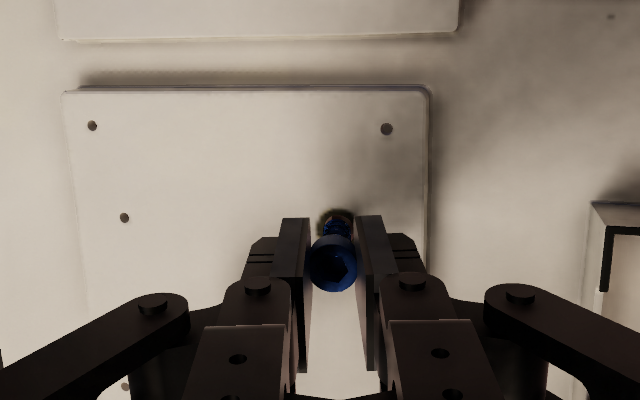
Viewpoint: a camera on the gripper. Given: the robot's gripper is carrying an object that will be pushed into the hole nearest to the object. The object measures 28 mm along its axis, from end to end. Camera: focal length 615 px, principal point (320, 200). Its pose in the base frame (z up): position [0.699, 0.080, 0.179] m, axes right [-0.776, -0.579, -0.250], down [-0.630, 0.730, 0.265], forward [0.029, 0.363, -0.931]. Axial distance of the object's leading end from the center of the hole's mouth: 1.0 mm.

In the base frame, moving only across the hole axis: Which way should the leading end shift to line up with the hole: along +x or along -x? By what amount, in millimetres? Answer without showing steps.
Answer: 0 mm

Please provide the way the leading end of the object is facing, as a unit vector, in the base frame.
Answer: [0.15, 0.12, -0.98]

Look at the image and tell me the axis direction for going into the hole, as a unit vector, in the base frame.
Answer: [0.00, 0.00, -1.00]

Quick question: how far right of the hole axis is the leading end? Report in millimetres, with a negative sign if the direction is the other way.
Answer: 0

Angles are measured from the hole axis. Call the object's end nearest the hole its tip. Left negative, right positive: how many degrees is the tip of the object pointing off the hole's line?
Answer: -11°

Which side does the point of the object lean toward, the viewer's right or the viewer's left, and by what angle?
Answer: The viewer's left, 11°

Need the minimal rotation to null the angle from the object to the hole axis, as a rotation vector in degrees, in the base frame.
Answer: [-7, 8, 0]

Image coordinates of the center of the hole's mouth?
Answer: (338, 230)

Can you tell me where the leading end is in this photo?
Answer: (337, 231)

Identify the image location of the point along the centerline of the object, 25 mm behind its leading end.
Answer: (333, 263)

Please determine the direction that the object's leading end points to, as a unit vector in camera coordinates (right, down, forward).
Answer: [0.06, -0.27, 0.96]

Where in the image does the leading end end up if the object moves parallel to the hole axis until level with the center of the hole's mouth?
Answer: (337, 230)
